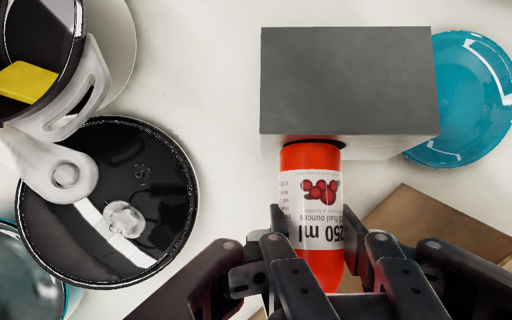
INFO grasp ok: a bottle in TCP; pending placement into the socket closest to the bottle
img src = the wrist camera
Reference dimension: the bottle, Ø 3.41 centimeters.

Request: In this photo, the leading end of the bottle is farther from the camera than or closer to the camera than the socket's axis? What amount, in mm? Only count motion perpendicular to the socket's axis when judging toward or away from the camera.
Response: Can't tell exactly from this view: probably between 9.0 mm closer and 2.0 mm farther. I'd look again from closer, or from another side.

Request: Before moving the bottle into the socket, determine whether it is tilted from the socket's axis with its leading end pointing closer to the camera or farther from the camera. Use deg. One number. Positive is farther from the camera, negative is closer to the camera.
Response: 0.0
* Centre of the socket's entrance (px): (313, 146)
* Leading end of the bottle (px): (309, 147)
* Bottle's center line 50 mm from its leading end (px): (310, 240)
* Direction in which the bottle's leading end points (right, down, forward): [0.01, -0.98, 0.18]
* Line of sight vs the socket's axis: 77.3°
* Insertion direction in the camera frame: [0.02, -0.98, 0.18]

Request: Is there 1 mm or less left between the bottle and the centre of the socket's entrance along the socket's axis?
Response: Yes
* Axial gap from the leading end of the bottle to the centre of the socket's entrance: 0.6 mm
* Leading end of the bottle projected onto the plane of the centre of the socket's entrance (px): (309, 146)
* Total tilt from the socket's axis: 0.2°
